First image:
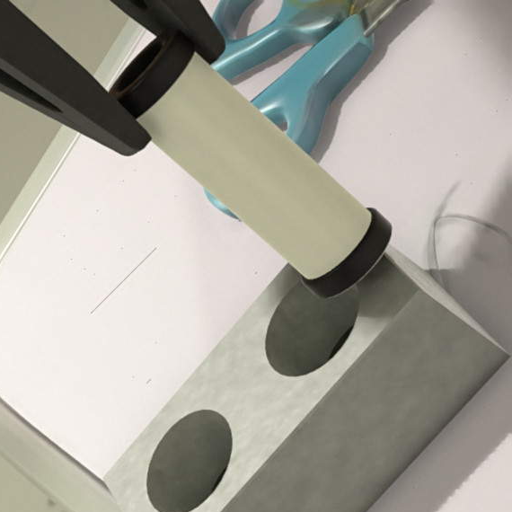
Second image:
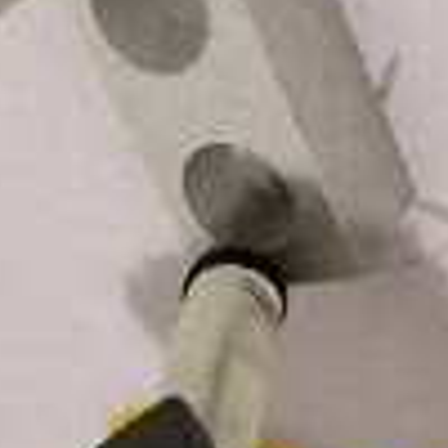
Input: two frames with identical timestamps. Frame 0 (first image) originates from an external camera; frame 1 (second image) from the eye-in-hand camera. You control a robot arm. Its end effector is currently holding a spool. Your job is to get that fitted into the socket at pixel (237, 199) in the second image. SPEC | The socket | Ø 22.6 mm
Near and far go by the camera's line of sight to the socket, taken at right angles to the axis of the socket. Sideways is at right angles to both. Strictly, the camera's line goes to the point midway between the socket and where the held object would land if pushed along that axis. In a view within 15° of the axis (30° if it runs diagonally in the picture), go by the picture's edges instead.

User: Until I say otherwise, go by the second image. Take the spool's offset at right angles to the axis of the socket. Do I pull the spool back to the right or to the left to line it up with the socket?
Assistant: left
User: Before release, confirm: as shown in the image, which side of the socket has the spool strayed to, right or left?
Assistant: Right
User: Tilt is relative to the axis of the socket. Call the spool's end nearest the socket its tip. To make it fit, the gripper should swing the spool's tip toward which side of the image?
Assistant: Right
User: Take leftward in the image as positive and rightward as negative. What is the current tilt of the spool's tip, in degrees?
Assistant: 15°
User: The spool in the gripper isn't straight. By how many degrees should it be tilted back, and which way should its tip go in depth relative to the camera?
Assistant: 14°, tip toward the camera
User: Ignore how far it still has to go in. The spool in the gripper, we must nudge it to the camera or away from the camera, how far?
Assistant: To the camera, 11.6 mm.
